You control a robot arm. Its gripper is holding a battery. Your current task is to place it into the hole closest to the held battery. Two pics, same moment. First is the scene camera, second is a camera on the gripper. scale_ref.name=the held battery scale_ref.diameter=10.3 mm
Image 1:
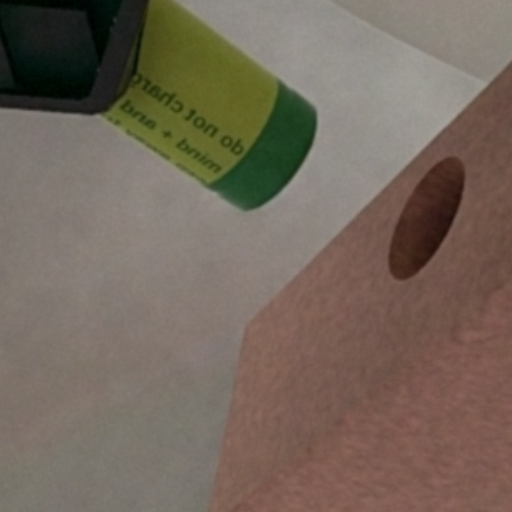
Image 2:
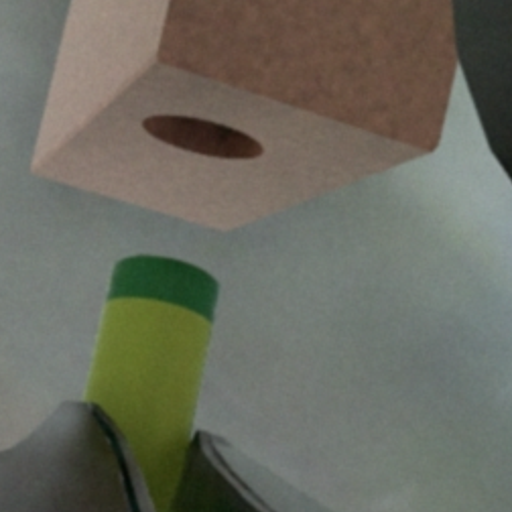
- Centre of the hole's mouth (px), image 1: x=425, y=218
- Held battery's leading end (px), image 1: x=289, y=167
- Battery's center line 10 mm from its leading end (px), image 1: x=183, y=92
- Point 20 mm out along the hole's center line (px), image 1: x=203, y=101
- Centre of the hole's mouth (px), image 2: x=202, y=137
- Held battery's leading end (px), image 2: x=169, y=264
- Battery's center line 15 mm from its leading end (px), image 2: x=136, y=418
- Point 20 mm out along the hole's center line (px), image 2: x=152, y=349
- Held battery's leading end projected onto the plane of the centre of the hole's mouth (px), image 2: x=198, y=142
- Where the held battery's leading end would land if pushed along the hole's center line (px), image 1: x=413, y=231

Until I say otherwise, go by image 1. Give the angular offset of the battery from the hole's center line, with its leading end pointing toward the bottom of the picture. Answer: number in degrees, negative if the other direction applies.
8

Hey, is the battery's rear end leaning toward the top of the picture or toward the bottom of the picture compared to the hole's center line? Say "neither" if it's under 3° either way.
Up

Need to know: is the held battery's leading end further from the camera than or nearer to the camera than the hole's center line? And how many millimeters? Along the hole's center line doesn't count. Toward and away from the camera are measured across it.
Further, 1.1 mm

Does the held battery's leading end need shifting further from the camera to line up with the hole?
No

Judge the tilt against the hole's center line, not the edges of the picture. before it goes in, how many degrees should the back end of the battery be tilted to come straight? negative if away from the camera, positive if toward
-6°

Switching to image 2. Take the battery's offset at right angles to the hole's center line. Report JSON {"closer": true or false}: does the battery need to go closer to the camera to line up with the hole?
{"closer": true}

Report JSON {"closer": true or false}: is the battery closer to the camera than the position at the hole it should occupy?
{"closer": false}
